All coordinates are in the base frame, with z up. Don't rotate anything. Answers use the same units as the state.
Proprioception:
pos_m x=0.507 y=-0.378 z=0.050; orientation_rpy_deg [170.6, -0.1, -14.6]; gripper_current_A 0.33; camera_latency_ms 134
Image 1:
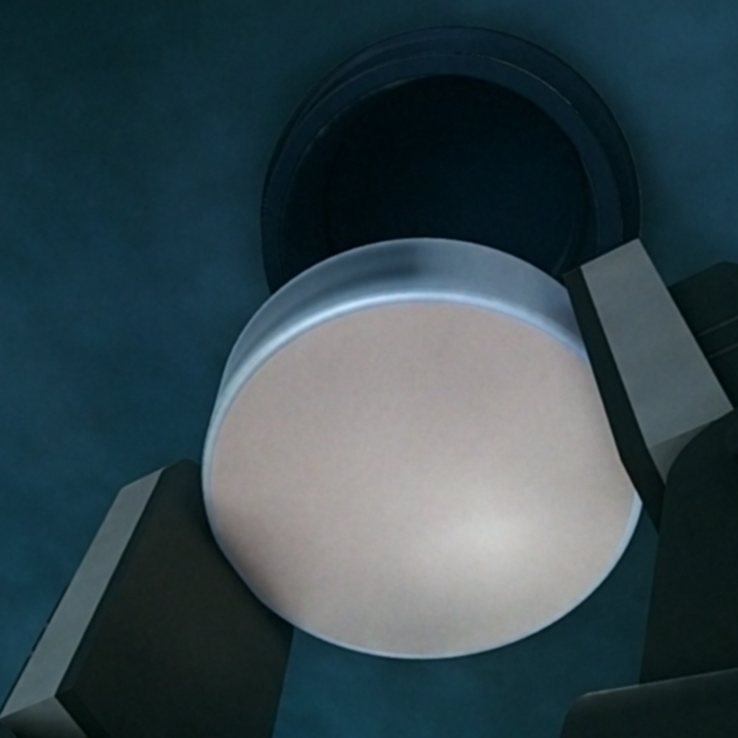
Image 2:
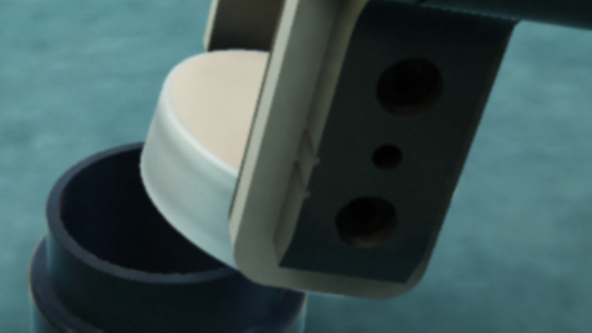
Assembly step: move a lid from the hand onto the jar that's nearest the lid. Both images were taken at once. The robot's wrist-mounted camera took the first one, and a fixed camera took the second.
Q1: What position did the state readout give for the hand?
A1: x=0.507 y=-0.378 z=0.050
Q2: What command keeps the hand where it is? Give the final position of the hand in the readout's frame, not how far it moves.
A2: x=0.507 y=-0.378 z=0.050
